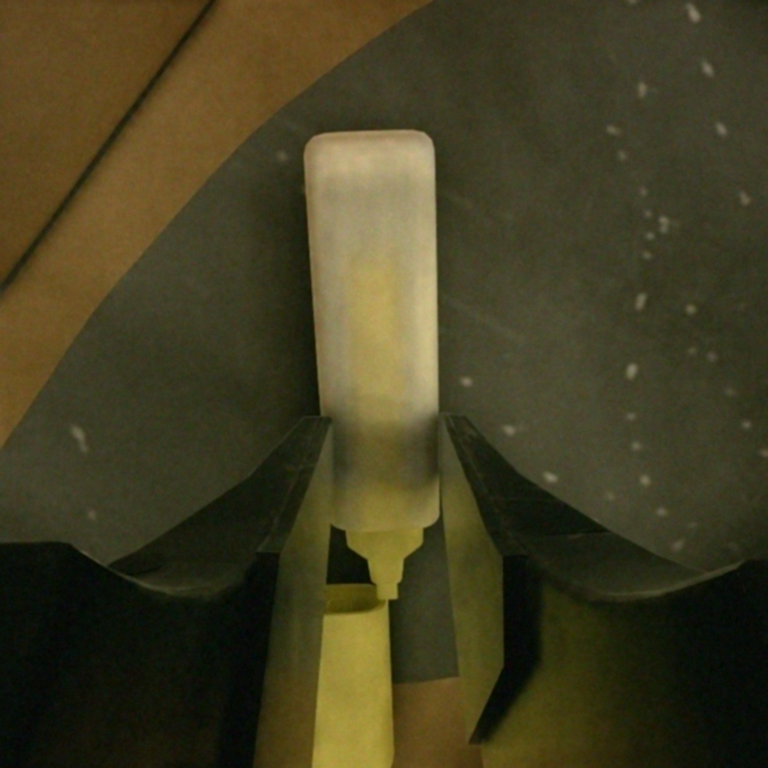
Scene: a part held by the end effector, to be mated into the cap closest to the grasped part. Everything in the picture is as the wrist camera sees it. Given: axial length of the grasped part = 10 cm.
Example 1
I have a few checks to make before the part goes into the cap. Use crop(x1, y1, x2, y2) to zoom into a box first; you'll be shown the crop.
crop(160, 390, 530, 760)
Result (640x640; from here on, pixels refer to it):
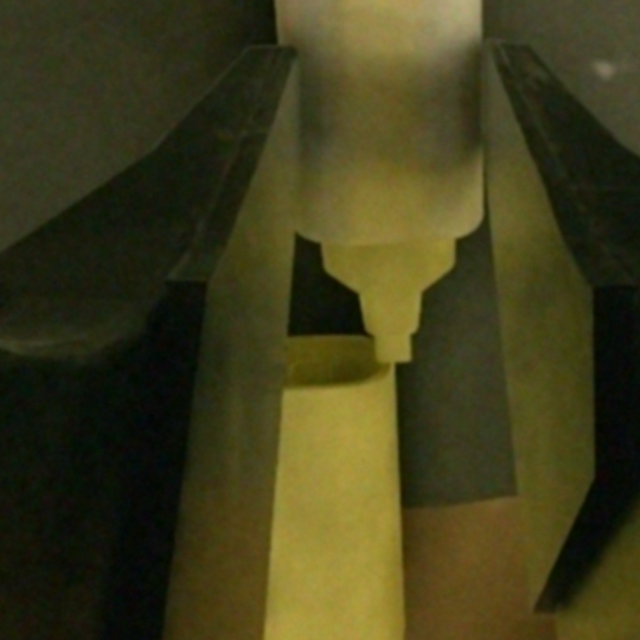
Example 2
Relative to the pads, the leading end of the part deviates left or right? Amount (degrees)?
1.0 degrees right
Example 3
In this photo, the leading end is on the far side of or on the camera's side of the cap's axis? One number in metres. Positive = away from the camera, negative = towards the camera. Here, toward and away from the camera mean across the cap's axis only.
-0.004
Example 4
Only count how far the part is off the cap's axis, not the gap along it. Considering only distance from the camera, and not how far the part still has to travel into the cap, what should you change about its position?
Move it farther from the camera
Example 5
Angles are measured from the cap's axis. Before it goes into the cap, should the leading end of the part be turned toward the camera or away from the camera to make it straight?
toward
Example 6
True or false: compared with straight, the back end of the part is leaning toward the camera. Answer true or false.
true
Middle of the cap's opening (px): (304, 361)
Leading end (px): (393, 359)
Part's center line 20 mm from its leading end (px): (388, 229)
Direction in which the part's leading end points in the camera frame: [0.03, 0.92, 0.39]
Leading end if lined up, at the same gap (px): (304, 352)
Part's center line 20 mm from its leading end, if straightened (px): (386, 213)
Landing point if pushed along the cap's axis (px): (393, 368)
